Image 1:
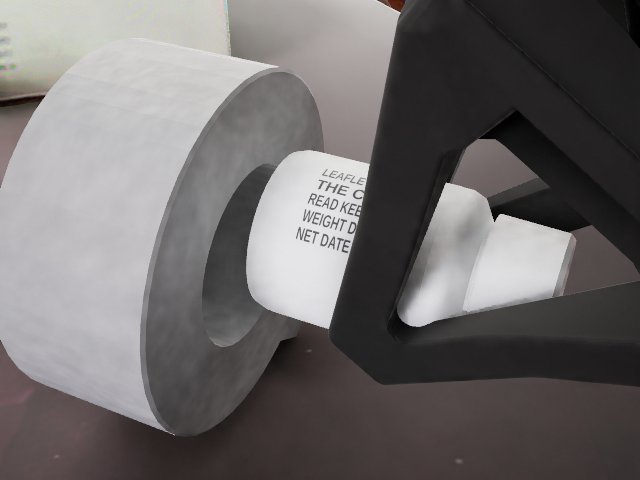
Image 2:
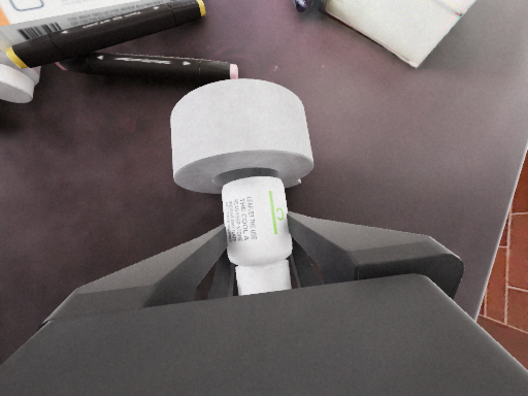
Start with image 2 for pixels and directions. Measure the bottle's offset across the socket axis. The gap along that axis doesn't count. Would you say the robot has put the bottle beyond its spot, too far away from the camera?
No
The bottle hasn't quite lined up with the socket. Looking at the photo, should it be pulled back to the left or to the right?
It should be pulled back to the left.
